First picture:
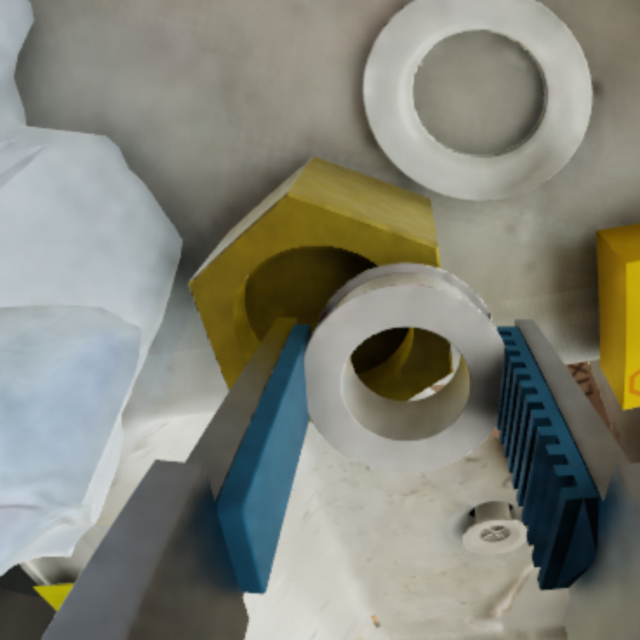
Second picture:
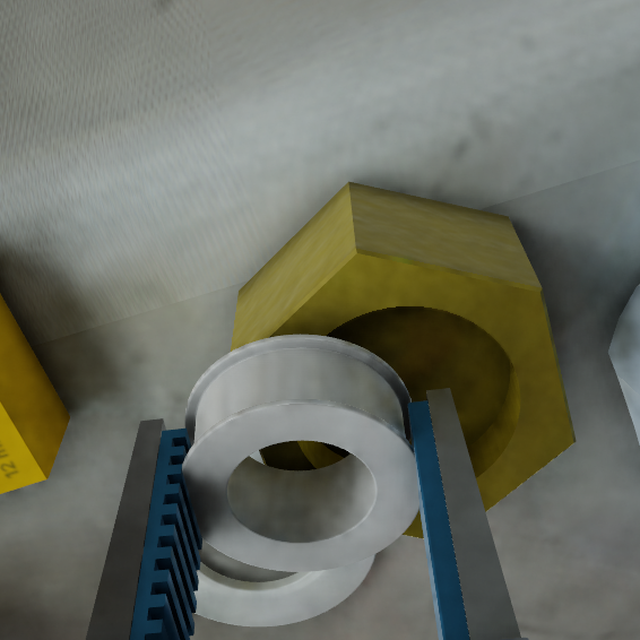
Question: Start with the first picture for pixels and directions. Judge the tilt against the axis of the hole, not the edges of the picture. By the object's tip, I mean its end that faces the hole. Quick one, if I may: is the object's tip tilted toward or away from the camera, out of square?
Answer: Away
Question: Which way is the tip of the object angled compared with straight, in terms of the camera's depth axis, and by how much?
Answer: Away from the camera, 11°
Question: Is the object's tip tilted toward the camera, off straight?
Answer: No.
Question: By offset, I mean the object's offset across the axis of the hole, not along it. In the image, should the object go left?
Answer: Yes
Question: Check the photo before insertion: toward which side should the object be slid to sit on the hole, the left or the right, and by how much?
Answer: The left, 17.3 mm
